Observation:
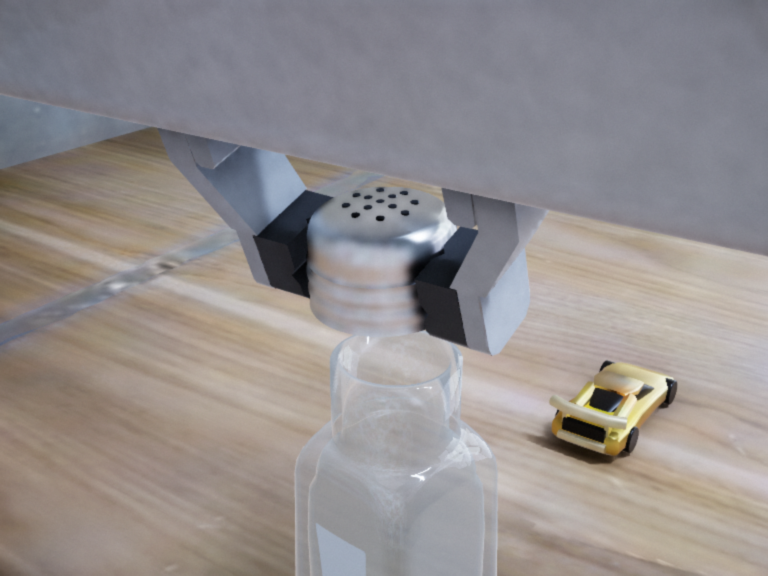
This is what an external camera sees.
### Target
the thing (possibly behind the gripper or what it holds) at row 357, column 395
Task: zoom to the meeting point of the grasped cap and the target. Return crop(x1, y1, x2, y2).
crop(180, 170, 520, 510)
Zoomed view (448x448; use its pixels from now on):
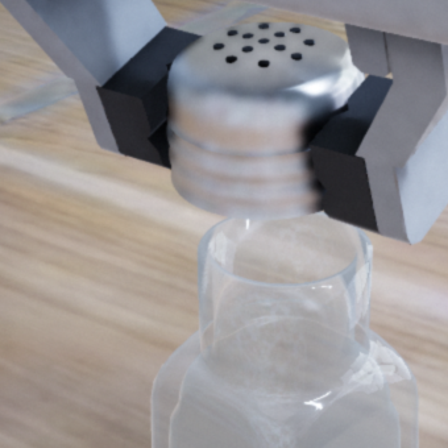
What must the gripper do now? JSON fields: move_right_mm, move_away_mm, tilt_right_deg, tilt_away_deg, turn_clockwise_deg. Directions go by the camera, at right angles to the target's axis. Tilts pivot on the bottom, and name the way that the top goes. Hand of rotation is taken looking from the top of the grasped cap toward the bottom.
{"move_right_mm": 2.2, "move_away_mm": 3.2, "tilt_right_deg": 2, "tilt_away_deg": 4, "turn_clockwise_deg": 0}
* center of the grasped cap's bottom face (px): (270, 167)
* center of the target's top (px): (284, 247)
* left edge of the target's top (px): (195, 247)
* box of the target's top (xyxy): [197, 207, 372, 292]
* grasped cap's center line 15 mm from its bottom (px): (266, 84)
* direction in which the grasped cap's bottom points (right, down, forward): [0.05, 0.88, 0.48]
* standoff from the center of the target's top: 16.6 mm
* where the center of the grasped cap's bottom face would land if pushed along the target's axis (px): (271, 256)
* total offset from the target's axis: 3.9 mm
